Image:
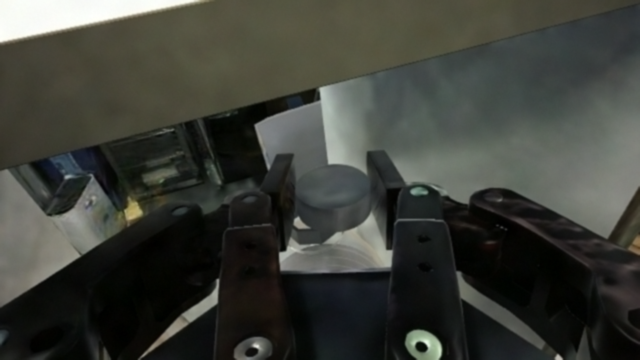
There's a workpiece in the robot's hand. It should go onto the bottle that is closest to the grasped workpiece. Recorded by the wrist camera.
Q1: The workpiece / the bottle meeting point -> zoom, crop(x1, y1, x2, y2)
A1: crop(250, 90, 460, 300)
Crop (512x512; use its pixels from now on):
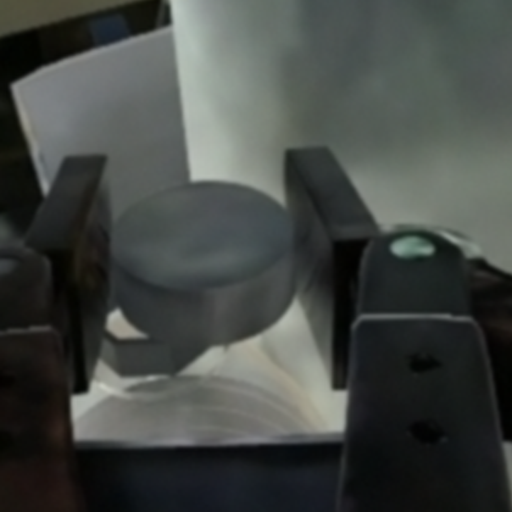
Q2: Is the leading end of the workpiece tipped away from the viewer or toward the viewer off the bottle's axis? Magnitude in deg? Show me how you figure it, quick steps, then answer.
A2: If it were straight, the workpiece would be seen about 45° from end-on
It's seen about 51° from end-on
Its rear end leans 51 - 45 = 6° away from the viewer, so its leading end points toward the viewer
Final answer: toward, 6°
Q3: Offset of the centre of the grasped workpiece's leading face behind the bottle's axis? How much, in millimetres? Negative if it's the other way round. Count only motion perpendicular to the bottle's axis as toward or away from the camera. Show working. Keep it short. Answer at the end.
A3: Leading end at (205, 287), bottle at (146, 294)
Gap along the axis ≈ 3.5 mm
Pushed straight on, it lands at (207, 303)
Its miss has a component of 17.7 px toward the viewer
Scale that way ≈ 4.53 px/mm
Offset = 17.7 / 4.53 = 3.9 mm
Final answer: -3.9
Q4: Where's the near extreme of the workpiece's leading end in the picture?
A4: (218, 348)
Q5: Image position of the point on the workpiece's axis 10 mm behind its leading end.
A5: (201, 235)
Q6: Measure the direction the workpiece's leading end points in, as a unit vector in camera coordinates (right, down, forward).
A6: [0.09, 0.82, 0.57]
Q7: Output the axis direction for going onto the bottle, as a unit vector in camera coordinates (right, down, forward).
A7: [0.11, 0.75, 0.66]
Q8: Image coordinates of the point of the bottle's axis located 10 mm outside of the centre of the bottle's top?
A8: (138, 249)
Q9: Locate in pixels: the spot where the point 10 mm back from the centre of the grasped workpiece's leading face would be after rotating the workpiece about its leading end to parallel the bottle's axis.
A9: (199, 240)
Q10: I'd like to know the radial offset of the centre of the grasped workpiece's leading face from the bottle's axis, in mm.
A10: 10.2 mm
